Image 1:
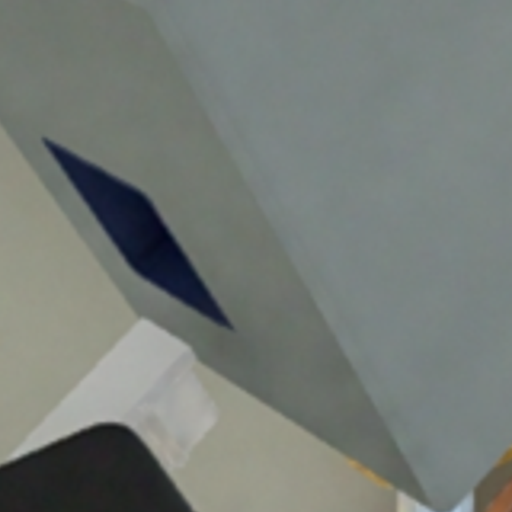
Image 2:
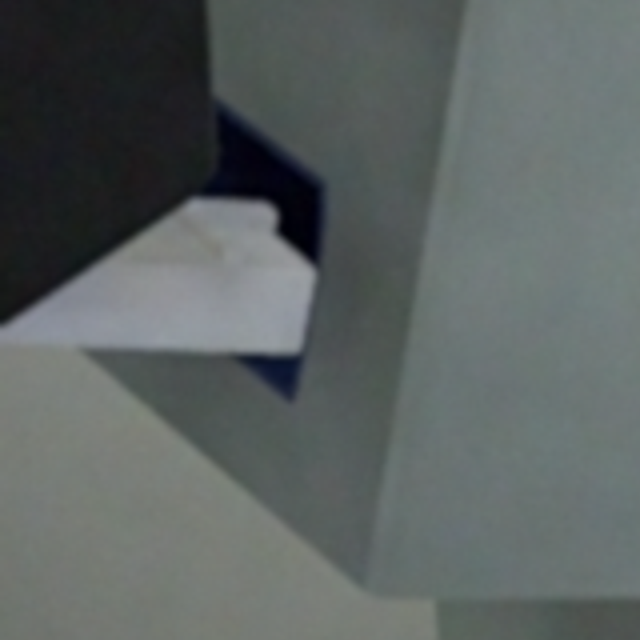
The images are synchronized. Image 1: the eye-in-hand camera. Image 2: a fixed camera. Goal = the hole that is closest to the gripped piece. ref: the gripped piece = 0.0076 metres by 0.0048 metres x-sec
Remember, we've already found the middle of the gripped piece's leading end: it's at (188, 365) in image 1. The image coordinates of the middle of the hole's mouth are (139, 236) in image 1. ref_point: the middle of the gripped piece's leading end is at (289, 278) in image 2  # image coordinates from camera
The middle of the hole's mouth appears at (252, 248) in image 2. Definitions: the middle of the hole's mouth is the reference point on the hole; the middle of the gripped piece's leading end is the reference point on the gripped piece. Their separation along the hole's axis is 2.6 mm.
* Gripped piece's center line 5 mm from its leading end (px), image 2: (189, 274)
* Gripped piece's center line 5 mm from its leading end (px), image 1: (135, 422)
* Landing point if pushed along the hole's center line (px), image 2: (340, 279)
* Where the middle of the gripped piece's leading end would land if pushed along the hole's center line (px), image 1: (216, 336)

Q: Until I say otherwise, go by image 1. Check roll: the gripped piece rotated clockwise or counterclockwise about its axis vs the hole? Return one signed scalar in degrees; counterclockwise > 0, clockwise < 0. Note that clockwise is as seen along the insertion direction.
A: 0
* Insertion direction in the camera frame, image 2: [0.84, 0.04, 0.54]

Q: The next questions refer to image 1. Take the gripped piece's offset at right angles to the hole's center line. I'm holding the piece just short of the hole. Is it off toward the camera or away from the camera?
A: It's off away from the camera.

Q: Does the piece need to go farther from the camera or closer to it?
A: Closer to the camera, by 5.3 mm.
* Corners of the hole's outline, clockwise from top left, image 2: (214, 105), (326, 193), (291, 393), (181, 302)
